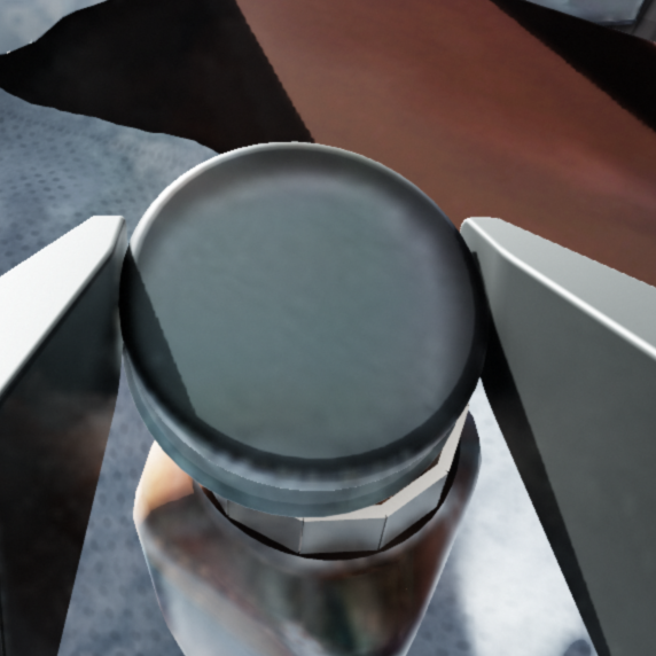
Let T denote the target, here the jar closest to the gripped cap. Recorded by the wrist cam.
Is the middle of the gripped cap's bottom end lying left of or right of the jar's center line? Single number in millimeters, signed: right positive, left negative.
-4.2

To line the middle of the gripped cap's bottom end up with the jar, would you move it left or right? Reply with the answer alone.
Right

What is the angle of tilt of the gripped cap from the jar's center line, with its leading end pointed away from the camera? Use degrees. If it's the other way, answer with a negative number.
8.1

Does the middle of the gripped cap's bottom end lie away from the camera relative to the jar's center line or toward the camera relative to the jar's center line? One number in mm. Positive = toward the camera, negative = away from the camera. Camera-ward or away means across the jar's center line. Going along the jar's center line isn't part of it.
-1.2

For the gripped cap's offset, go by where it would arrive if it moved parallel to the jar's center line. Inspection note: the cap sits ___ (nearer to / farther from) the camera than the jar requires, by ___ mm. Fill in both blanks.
Farther from, 1.2 mm
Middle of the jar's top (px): [322, 377]
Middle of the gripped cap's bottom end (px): [292, 334]
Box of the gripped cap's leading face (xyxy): [121, 192, 466, 518]
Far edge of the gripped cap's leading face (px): [308, 194]
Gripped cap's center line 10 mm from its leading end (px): [300, 296]
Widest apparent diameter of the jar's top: 289 px
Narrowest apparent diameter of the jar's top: 252 px
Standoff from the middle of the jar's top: 6.6 mm
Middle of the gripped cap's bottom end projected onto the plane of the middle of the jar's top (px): [290, 364]
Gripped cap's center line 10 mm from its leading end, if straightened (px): [295, 285]
